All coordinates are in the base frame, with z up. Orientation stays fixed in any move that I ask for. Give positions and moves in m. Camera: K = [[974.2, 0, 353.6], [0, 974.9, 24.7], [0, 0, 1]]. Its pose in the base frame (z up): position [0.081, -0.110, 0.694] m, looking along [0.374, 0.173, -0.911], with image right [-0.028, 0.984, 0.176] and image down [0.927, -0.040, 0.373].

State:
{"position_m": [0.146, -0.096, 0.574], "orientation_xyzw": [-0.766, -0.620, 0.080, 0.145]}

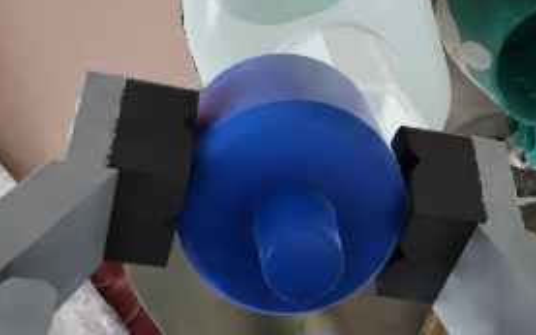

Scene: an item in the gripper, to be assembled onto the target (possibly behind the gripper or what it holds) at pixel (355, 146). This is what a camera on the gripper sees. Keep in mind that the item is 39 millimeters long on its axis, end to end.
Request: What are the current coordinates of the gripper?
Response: [0.146, -0.096, 0.574]
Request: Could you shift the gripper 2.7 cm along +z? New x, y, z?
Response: [0.146, -0.096, 0.601]
